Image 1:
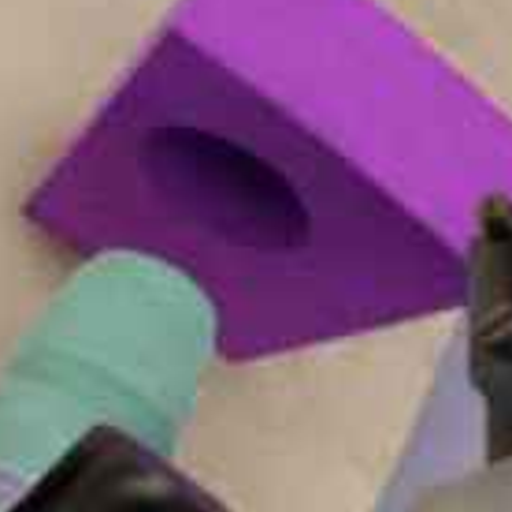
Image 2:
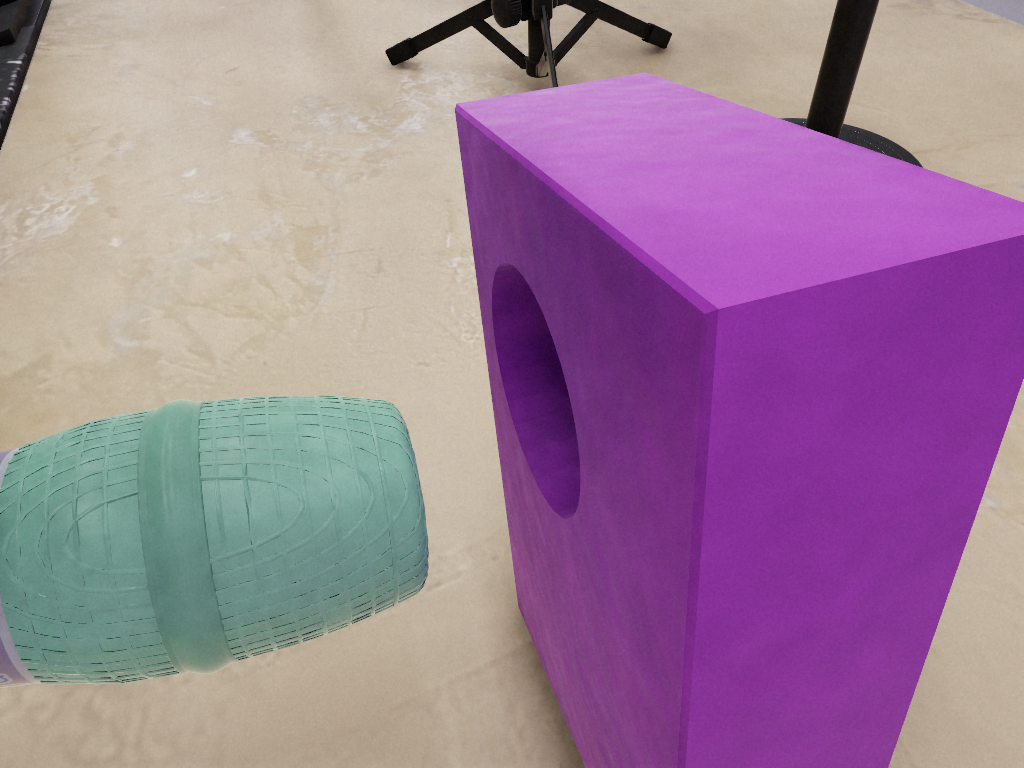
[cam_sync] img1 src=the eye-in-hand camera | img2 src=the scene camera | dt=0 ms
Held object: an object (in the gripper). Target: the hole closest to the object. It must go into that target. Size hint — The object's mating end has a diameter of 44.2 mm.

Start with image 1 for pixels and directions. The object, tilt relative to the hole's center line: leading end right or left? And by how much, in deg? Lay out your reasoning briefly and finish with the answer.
Leading end at (156, 288)
30 mm back along its center line: (101, 387)
If it were straight, that would be at (95, 389)
The difference has a component of 4.5 px right
At about 4.17 px/mm, that's 4.5 / 4.17 = 1.1 mm
Its back end leans asin(1.1 / 30) = 2° that way, so its leading end points left
Final answer: 2° left

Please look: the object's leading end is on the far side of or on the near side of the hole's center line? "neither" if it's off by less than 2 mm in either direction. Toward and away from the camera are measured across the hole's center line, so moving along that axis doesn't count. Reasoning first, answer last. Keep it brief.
Image 1: leading end at (156, 288), hole at (221, 192)
Image 2: leading end at (414, 493), hole at (530, 391)
Let g be the gap along the axis, d the offset away from image 1's camera, and s the offset to the right in image 1
s ≈ -1.9 mm
In image 1 it looks 28.7 mm out along the axis: 0.89 g + 0.46 d = 28.7
In image 2 it looks 13.0 mm across the axis (down is positive): 0.92 d + 0.38 s = 13.0
Solving: g = 24.5 mm, d = 14.9 mm
Final answer: far side

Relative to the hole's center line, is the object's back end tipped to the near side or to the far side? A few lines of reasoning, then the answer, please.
If it were straight, the object would be seen about 70° from end-on
It's seen about 63° from end-on
Its back end leans 70 - 63 = 7° to the near side, so its leading end points to the far side
Final answer: near side
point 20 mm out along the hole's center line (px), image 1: (183, 257)
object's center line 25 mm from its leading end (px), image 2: (274, 518)
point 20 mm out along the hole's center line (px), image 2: (424, 418)
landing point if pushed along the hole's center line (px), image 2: (539, 458)
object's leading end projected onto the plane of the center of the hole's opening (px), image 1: (201, 211)

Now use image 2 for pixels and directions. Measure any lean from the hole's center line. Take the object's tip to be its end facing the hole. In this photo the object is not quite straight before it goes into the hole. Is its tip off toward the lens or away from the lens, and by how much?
Away from the lens, 5°

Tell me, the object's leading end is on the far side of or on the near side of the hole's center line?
far side

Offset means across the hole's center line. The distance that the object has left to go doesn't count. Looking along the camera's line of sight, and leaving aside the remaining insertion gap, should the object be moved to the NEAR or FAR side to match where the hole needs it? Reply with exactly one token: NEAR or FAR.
NEAR
